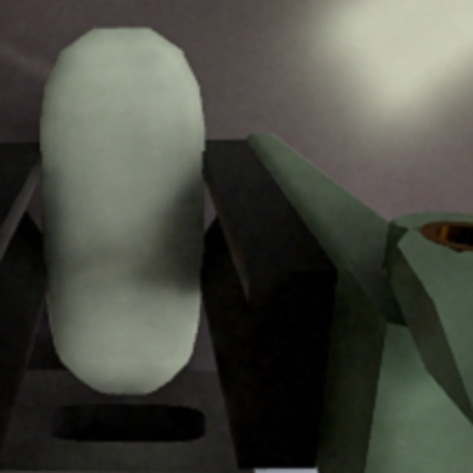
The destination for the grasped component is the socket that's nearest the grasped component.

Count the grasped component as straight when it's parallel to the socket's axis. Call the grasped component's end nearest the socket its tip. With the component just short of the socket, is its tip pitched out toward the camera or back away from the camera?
Back away from the camera
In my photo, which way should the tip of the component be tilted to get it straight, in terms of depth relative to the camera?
Toward the camera
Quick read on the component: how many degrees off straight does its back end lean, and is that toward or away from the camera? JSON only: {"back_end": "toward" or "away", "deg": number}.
{"back_end": "toward", "deg": 6}
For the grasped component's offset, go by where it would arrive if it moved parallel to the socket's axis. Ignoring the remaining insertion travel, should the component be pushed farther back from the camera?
No.
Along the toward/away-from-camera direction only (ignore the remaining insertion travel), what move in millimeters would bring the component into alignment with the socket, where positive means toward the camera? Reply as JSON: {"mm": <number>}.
{"mm": 5}
